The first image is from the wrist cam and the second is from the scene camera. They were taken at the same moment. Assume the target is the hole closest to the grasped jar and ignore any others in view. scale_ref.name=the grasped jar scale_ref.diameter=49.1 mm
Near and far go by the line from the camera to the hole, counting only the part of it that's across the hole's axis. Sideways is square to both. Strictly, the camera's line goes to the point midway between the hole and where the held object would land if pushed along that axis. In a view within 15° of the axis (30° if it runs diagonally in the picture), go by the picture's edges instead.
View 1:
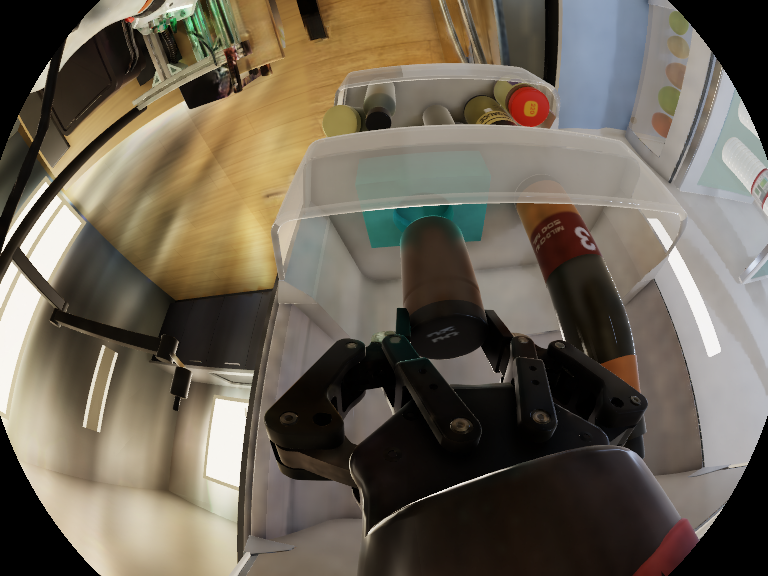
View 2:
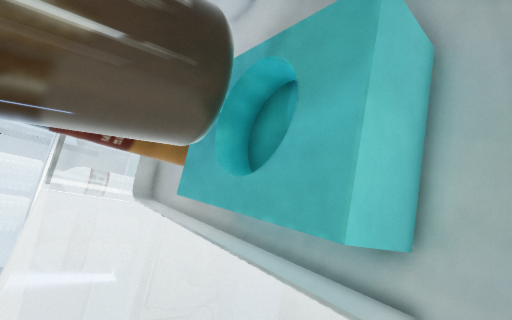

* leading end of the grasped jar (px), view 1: (430, 239)
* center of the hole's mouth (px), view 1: (423, 216)
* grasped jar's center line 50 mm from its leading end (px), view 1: (439, 286)
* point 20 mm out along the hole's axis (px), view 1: (425, 234)
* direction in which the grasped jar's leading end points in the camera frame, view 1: [0.01, -0.74, 0.68]
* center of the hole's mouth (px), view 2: (249, 115)
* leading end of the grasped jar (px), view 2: (203, 81)
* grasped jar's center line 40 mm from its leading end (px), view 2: (69, 39)
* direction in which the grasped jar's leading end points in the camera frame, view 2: [0.80, 0.11, 0.59]
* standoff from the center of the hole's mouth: 2.0 cm
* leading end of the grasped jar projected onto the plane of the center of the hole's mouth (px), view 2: (246, 103)
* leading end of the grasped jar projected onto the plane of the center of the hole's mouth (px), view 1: (428, 221)
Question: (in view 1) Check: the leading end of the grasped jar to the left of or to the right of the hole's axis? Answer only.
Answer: right
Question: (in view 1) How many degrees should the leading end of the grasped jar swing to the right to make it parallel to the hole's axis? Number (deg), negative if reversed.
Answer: 2
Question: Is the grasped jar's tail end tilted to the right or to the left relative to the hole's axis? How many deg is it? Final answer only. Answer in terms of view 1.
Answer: right, 2°
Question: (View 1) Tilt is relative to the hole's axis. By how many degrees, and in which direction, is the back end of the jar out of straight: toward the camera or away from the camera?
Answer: 9°, toward the camera
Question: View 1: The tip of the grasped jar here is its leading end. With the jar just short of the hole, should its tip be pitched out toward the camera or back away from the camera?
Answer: Out toward the camera
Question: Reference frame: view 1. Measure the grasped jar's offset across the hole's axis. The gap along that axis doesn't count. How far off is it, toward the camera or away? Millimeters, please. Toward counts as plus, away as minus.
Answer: -6 mm
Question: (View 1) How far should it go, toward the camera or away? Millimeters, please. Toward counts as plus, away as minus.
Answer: +6 mm
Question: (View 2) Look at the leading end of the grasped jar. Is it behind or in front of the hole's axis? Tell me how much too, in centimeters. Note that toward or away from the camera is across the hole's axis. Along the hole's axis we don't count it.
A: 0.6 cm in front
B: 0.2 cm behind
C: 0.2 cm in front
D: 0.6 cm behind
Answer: D
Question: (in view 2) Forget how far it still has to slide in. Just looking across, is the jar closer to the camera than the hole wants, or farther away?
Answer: farther away
